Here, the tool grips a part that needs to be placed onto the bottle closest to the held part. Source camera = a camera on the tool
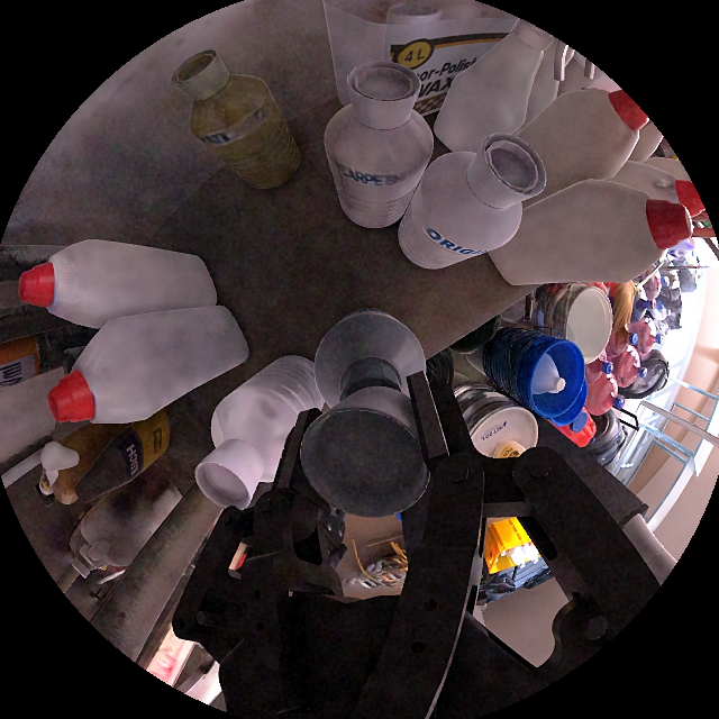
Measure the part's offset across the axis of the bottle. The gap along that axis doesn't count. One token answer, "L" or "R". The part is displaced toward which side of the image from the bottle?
R

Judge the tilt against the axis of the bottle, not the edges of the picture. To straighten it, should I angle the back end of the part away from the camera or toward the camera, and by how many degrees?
Away from the camera, 6 degrees

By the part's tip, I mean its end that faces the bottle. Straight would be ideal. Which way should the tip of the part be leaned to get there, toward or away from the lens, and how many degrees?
Toward the lens, 6°

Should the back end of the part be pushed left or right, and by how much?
Right, 12°

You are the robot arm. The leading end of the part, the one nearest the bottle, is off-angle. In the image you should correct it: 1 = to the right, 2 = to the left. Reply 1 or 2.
2

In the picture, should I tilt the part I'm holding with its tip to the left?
Yes
